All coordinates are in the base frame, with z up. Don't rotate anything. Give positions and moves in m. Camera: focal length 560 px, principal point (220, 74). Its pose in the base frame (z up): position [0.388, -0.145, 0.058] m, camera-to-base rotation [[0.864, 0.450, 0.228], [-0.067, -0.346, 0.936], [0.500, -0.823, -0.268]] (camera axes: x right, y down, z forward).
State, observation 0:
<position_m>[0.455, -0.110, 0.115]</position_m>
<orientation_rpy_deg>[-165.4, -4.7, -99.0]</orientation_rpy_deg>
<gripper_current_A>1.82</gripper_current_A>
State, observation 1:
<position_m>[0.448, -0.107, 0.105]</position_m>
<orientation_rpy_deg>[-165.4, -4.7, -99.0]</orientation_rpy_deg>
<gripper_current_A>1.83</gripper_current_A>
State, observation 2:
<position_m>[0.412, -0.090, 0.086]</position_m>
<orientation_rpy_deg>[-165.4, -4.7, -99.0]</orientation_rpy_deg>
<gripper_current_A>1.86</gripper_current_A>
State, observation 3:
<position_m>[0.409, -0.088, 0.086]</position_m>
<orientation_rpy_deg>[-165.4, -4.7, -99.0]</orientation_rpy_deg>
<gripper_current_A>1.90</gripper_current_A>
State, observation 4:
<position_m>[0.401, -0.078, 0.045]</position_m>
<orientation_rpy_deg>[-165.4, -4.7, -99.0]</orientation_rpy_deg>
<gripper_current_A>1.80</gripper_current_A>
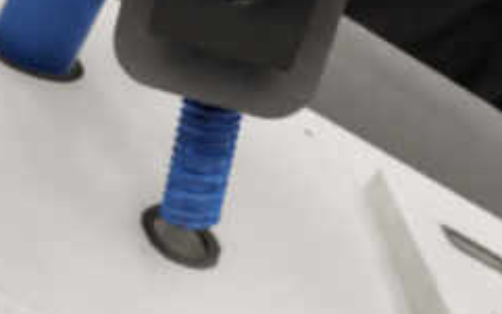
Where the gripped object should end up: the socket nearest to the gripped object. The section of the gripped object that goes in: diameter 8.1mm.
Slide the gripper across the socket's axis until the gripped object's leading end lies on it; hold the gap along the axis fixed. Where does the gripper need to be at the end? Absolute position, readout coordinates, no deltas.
[0.402, -0.075, 0.045]

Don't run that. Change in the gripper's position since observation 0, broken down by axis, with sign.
[-0.054, 0.032, -0.070]

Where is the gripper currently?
[0.401, -0.078, 0.045]
